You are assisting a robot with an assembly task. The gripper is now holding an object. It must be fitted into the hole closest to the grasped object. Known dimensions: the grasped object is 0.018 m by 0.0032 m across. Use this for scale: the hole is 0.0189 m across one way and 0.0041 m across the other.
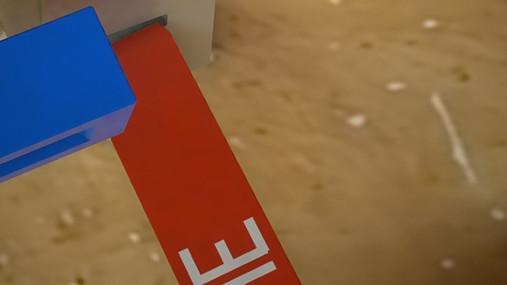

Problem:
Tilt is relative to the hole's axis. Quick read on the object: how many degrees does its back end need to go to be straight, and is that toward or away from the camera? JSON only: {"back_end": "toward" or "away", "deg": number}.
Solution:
{"back_end": "away", "deg": 7}

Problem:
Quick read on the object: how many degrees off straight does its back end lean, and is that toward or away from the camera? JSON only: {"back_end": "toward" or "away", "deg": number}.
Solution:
{"back_end": "toward", "deg": 7}

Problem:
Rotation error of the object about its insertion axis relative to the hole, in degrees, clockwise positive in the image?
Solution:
-11
